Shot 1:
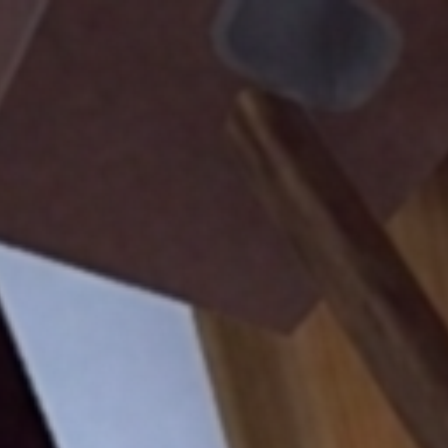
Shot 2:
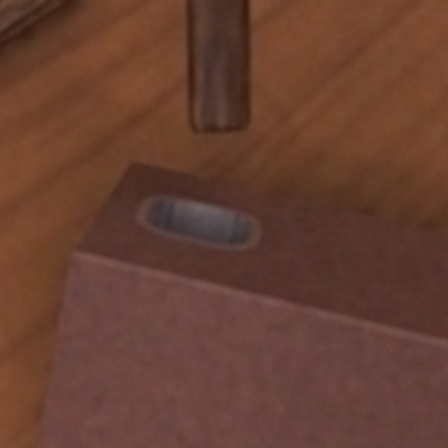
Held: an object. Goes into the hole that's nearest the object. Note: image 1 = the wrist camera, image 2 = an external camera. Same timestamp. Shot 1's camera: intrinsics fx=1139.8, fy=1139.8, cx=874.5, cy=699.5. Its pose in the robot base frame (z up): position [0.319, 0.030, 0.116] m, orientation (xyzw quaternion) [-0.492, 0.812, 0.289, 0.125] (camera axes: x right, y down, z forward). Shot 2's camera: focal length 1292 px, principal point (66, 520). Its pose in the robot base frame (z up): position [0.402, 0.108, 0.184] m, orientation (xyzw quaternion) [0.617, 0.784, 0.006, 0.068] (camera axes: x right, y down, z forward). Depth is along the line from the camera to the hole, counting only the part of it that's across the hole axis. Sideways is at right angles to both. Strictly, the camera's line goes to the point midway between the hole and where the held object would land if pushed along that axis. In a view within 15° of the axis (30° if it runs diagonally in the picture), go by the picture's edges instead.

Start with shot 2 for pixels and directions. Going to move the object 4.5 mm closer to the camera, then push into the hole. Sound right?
No. That move goes the wrong way. Tilt the object's tail end 14° right and 16° closer to the camera, pivoting on its leading end. Shift the object 4.5 mm farther from the camera. Then slide it straight in.
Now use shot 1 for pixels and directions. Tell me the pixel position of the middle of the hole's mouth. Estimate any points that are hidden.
(309, 41)
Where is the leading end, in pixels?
(262, 119)
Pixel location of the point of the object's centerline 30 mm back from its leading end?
(438, 395)
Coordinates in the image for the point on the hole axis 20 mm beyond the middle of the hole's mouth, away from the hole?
(328, 231)
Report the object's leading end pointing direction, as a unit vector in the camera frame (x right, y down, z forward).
[-0.56, -0.80, 0.22]
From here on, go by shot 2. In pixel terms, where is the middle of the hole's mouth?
(199, 221)
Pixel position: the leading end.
(220, 132)
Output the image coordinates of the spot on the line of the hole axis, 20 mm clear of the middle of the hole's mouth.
(243, 30)
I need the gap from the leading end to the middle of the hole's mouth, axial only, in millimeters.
11.0 mm
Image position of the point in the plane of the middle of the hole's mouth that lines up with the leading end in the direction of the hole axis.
(196, 235)
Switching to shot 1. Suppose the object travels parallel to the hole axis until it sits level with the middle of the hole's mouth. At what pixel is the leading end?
(253, 15)
